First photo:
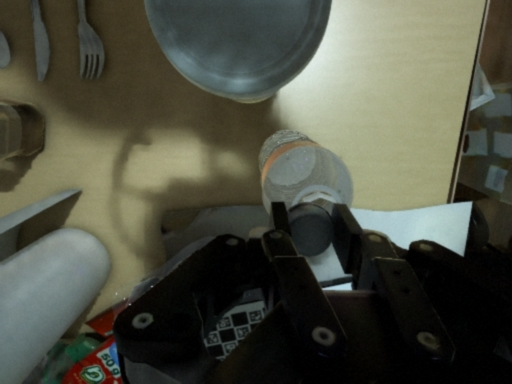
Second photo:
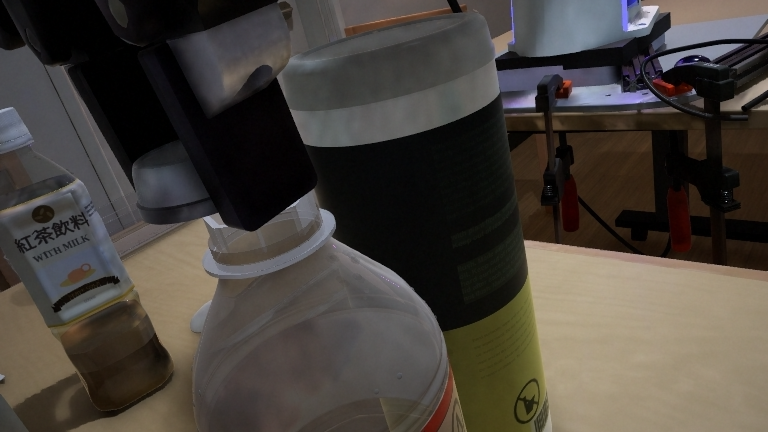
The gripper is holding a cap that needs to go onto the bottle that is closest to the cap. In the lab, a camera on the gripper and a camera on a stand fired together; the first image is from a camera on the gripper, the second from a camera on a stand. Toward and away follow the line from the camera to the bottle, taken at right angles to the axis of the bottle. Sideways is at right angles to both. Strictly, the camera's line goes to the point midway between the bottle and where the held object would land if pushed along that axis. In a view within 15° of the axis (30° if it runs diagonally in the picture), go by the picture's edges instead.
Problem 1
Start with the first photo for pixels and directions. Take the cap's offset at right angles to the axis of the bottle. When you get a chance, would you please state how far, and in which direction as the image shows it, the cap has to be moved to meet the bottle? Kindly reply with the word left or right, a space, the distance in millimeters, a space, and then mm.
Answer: right 9.8 mm
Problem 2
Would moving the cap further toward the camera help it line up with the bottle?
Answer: Yes
